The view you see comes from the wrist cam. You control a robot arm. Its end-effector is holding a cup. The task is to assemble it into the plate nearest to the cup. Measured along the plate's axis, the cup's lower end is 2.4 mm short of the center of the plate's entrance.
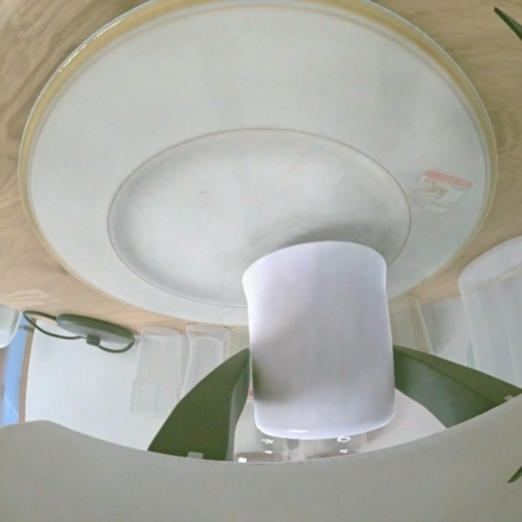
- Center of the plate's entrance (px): (259, 273)
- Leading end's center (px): (314, 280)
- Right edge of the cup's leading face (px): (382, 274)
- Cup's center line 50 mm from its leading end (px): (322, 366)
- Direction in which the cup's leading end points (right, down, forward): [-0.01, -0.87, 0.49]
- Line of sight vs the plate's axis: 64.3 deg
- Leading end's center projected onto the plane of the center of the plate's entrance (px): (314, 276)
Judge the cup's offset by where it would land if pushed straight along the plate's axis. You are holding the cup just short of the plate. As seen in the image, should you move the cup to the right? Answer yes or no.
No
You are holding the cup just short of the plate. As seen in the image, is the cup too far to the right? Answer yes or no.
Yes
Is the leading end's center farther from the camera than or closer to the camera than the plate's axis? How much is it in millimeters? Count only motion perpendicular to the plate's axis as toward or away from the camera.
Farther, 10 mm
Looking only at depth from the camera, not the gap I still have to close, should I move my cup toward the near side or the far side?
Toward the near side.
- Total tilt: 0.9 deg
